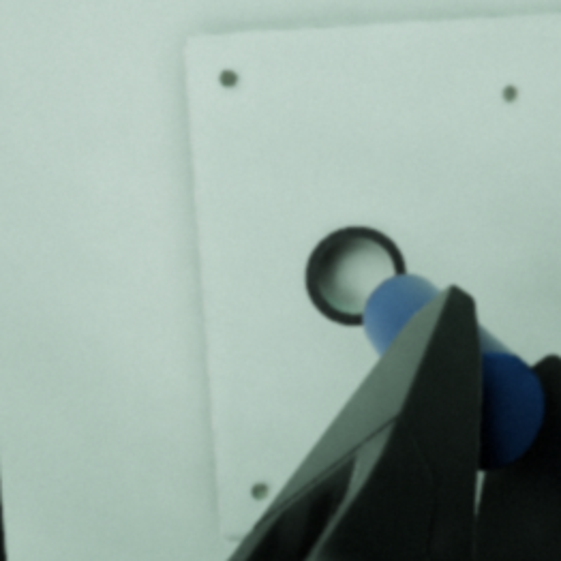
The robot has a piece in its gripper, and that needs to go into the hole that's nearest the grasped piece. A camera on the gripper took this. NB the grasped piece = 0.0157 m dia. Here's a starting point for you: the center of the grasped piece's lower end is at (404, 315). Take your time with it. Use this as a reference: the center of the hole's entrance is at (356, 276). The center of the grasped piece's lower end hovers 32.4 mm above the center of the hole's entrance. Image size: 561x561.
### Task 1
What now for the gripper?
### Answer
Tilt the piece's rear end 10° left, pivoting on its leading end. Shift the piece 8.5 mm left. Then push it straight in.
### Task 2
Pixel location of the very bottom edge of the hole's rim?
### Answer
(356, 315)
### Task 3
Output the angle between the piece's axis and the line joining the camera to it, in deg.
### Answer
20°
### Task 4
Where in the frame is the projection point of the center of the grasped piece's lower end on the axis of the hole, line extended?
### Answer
(357, 319)
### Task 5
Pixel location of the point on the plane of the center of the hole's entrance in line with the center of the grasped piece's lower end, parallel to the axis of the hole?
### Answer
(394, 273)
